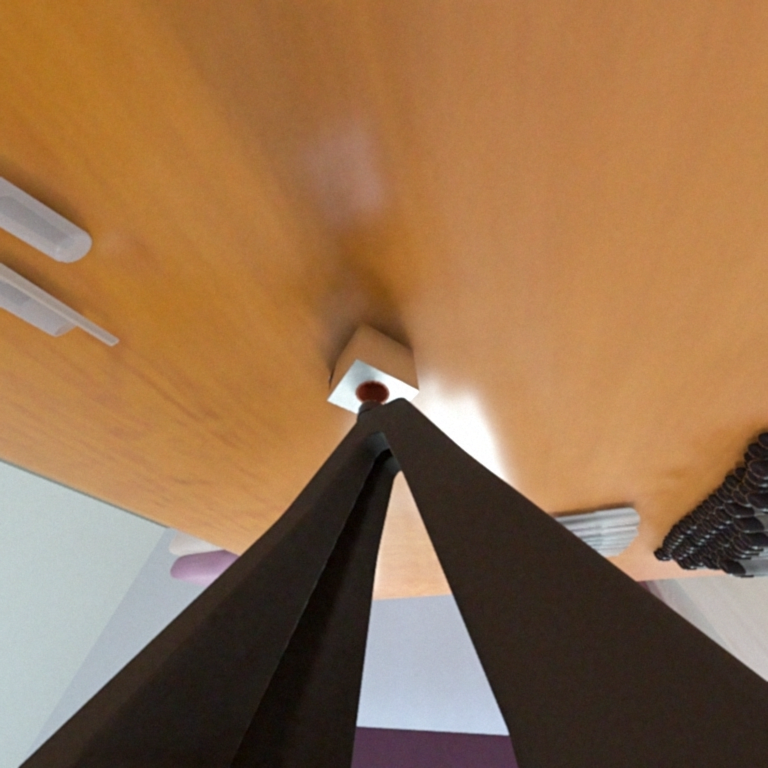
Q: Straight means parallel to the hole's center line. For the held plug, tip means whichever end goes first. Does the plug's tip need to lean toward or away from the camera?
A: It needs to lean toward the camera.
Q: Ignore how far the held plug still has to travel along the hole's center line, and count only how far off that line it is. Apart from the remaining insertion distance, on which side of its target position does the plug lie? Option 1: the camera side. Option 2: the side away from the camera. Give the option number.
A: 2
